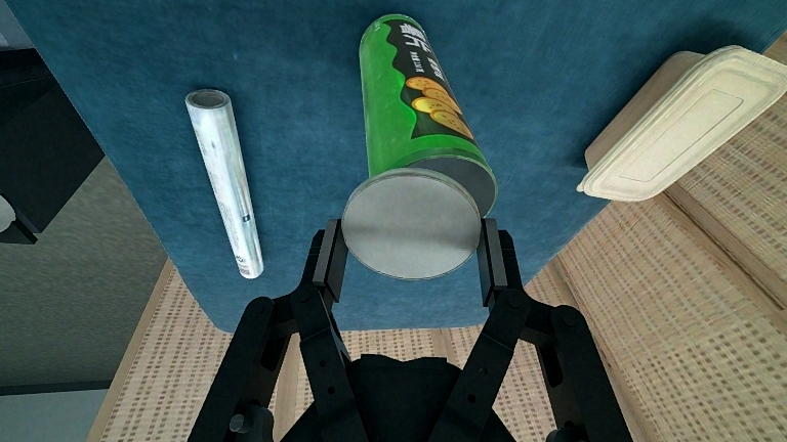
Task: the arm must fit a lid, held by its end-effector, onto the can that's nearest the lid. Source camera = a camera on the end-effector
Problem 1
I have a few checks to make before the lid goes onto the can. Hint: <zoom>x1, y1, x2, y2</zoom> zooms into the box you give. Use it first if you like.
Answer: <zoom>270, 0, 630, 360</zoom>
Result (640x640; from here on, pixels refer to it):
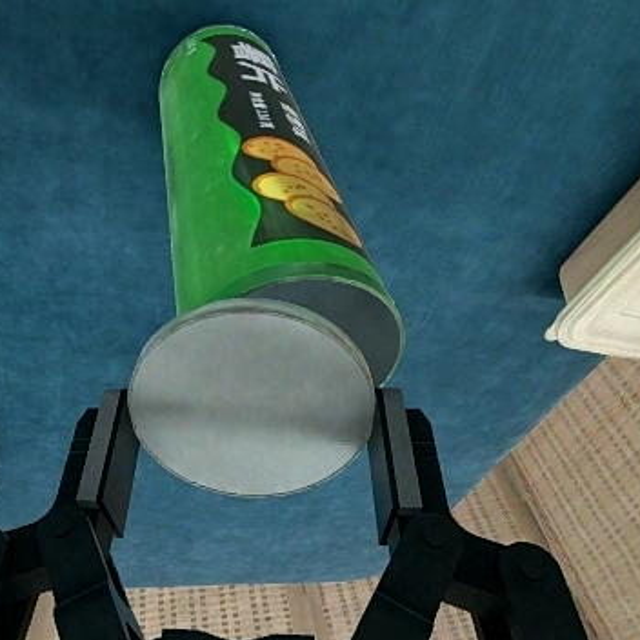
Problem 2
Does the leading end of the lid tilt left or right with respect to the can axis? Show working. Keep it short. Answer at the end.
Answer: Leading end at (250, 402)
10 mm back along its center line: (248, 425)
If it were straight, that would be at (255, 430)
The difference has a component of 5.2 px left
At about 3.58 px/mm, that's 5.2 / 3.58 = 1.5 mm
Its back end leans asin(1.5 / 10) = 9° that way, so its leading end points right
Answer: Right
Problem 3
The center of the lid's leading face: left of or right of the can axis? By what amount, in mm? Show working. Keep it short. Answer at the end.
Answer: Leading end at (250, 402), can at (292, 367)
Gap along the axis ≈ 9.3 mm
Pushed straight on, it lands at (245, 378)
Its miss has a component of 47.9 px left
Scale that way ≈ 3.33 px/mm
Offset = 47.9 / 3.33 = 14.4 mm
Answer: 14.4 mm left
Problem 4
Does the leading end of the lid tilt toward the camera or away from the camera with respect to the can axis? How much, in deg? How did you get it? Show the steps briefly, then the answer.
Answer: If it were straight, the lid would be seen about 52° from end-on
It's seen about 40° from end-on
Its back end leans 52 - 40 = 12° toward the camera, so its leading end points away from the camera
Answer: 12° away
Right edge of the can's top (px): (405, 341)
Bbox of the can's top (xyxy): [179, 274, 404, 434]
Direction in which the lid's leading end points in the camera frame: [0.08, -0.63, 0.77]
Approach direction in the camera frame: [-0.11, -0.76, 0.64]
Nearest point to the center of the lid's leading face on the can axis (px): (298, 390)
